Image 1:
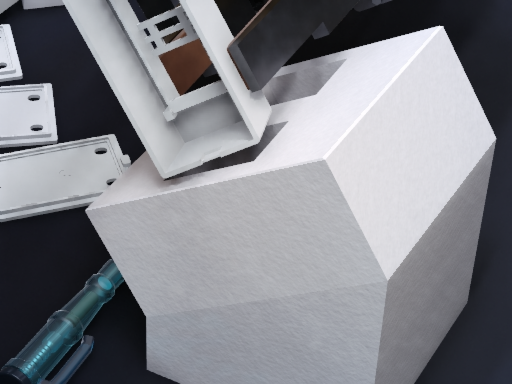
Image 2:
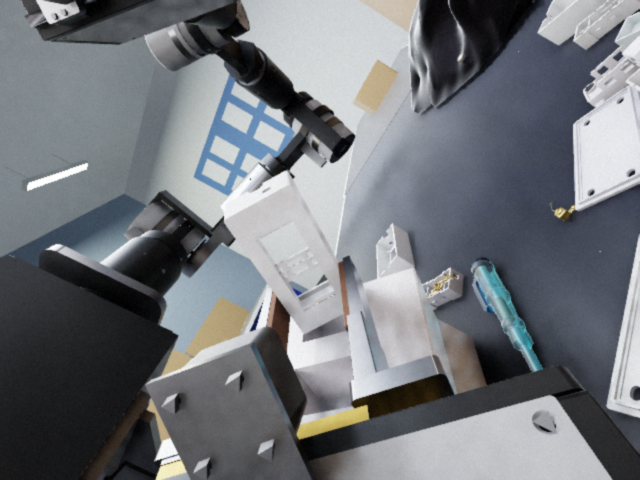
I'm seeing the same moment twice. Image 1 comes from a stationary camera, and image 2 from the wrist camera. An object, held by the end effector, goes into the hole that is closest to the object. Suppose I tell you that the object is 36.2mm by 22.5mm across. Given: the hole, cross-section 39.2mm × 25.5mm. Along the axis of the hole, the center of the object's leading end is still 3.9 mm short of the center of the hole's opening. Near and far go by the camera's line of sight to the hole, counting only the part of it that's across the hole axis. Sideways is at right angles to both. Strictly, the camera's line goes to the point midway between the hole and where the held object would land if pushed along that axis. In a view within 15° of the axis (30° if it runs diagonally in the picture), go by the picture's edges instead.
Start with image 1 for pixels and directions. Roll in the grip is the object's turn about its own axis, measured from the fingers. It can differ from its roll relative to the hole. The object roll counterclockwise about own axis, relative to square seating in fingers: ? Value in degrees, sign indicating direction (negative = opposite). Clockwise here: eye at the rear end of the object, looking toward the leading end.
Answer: 10.9

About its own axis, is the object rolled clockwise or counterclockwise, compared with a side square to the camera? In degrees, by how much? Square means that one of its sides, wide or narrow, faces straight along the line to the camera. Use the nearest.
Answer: clockwise, 25.3 degrees

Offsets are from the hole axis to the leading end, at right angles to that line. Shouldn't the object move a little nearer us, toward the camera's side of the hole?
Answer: No

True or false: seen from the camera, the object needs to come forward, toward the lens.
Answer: False

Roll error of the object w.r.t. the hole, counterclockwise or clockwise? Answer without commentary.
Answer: counterclockwise

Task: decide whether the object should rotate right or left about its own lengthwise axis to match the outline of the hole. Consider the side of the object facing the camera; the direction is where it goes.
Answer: left
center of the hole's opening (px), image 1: (227, 150)
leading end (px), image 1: (220, 145)
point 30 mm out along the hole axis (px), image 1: (184, 70)
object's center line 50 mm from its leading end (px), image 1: (146, 9)
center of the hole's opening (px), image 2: (333, 317)
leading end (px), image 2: (327, 308)
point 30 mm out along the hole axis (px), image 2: (308, 278)
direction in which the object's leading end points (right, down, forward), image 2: [0.44, 0.78, 0.45]
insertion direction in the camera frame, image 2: [0.45, 0.77, 0.44]
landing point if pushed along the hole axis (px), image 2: (330, 312)
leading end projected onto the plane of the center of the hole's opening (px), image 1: (226, 156)

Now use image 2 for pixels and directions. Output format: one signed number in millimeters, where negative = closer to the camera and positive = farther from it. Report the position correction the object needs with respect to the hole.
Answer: -5
